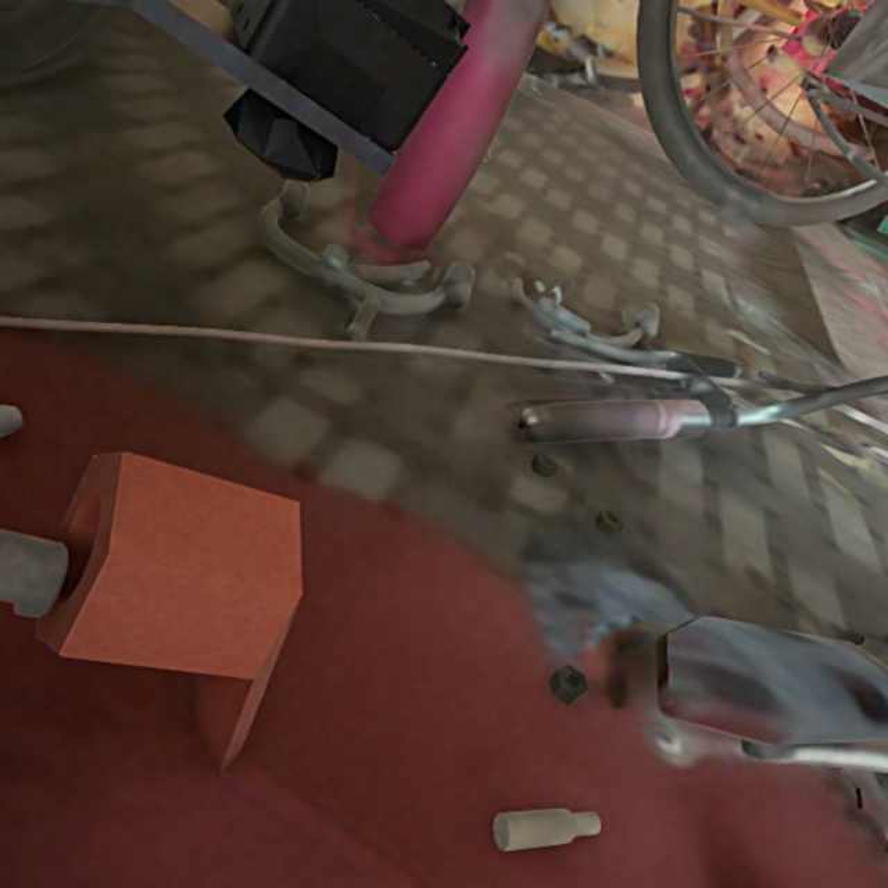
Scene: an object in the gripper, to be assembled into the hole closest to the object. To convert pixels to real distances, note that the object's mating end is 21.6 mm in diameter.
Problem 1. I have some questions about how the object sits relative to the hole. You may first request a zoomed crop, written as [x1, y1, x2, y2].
[0, 390, 300, 690]
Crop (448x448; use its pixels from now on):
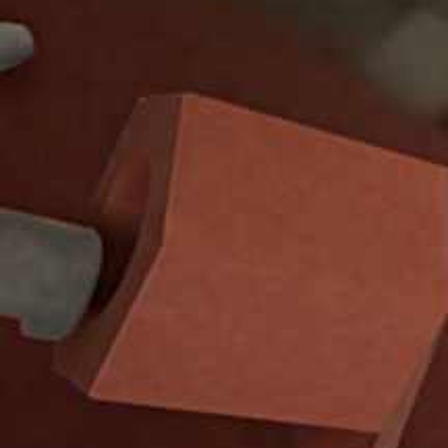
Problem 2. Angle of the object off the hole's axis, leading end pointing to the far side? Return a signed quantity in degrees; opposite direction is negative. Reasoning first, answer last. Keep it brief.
If it were straight, the object would be seen about 77° from end-on
It's seen about 76° from end-on
Its back end leans 77 - 76 = 1° to the near side, so its leading end points to the far side
Final answer: 1
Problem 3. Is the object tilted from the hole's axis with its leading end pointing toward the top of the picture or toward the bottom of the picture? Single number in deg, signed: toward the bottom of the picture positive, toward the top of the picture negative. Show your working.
Leading end at (81, 285)
10 mm back along its center line: (6, 270)
If it were straight, that would be at (5, 272)
The difference has a component of 1.8 px toward the top of the picture
At about 7.46 px/mm, that's 1.8 / 7.46 = 0.2 mm
Its back end leans asin(0.2 / 10) = 1° that way, so its leading end points toward the bottom of the picture
Final answer: 1
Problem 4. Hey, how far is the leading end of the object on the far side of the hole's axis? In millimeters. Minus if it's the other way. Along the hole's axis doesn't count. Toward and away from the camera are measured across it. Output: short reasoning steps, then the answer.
Leading end at (81, 285), hole at (115, 233)
Gap along the axis ≈ 0.7 mm
Pushed straight in, it lands at (86, 286)
Its miss has a component of 12.1 px to the far side
Scale that way ≈ 1.74 px/mm
Offset = 12.1 / 1.74 = 7.0 mm
Final answer: 7.0
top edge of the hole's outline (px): (141, 150)
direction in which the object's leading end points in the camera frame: [0.73, 0.32, 0.60]
